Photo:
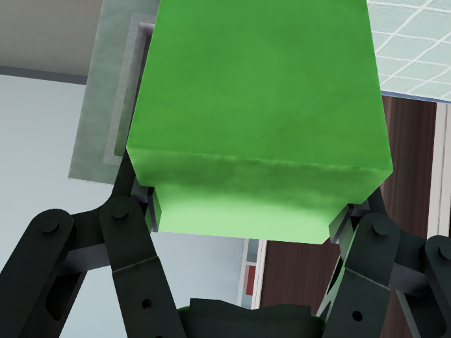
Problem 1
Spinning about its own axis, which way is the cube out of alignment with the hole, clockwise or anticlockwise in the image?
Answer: It's out anticlockwise.

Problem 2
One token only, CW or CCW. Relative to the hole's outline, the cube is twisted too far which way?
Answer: CCW

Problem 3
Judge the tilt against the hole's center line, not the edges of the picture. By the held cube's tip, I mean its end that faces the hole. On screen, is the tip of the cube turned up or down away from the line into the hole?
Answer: down

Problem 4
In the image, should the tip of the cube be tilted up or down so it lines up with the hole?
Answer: up

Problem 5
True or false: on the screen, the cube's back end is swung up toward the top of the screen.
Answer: True

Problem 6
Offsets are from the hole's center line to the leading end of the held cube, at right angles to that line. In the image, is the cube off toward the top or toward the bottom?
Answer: Bottom

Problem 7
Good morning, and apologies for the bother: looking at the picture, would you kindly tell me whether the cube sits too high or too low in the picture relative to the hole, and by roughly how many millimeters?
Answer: Too low, by 35.4 mm

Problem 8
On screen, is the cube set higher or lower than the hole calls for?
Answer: lower

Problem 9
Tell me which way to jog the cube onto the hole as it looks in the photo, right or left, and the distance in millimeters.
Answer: Left, 25.0 millimeters

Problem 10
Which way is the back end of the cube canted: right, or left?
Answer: It's canted right.

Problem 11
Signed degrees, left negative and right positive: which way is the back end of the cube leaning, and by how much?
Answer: +4°
